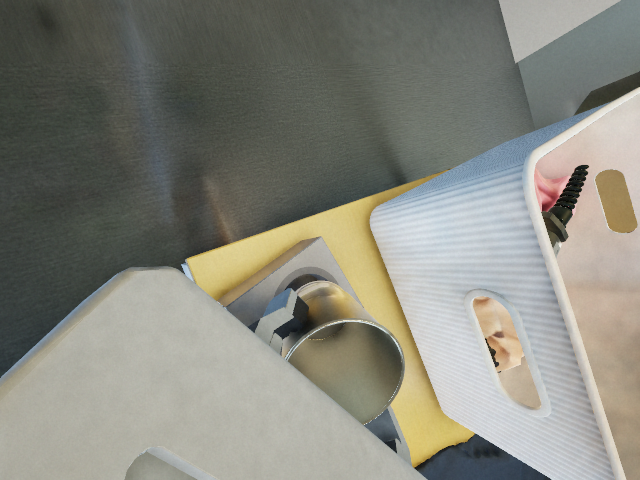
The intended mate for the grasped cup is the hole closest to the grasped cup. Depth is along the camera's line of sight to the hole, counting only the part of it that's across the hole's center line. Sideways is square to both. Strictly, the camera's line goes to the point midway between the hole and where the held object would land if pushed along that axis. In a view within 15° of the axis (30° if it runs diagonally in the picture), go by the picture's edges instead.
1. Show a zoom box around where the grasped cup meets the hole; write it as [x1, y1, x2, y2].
[250, 270, 440, 460]
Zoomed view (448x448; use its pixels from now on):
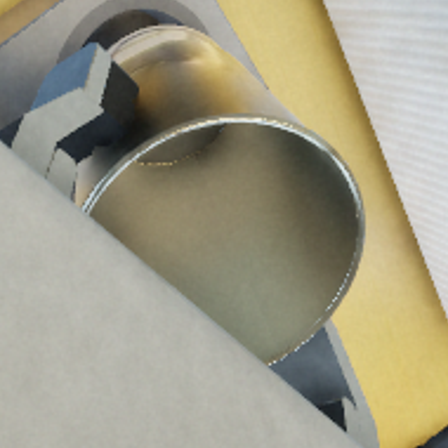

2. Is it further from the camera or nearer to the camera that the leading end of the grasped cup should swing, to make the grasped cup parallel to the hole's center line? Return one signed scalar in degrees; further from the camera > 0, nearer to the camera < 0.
-11

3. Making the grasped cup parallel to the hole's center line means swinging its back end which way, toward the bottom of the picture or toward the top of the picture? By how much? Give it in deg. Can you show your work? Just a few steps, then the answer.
Leading end at x=161, y=93
50 mm back along its center line: x=198, y=192
If it were straight, that would be at x=259, y=122
The difference has a component of 84.6 px toward the bottom of the picture
At about 4.33 px/mm, that's 84.6 / 4.33 = 19.5 mm
Its back end leans asin(19.5 / 50) = 23° that way, so its leading end points toward the top of the picture
So: up, 23°
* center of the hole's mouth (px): x=142, y=86
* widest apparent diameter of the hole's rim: 160 px
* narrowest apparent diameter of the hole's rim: 136 px
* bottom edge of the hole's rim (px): x=119, y=166
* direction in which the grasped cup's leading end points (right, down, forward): [-0.18, -0.21, 0.96]
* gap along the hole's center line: 13.6 mm
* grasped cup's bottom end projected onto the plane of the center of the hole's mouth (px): x=141, y=88
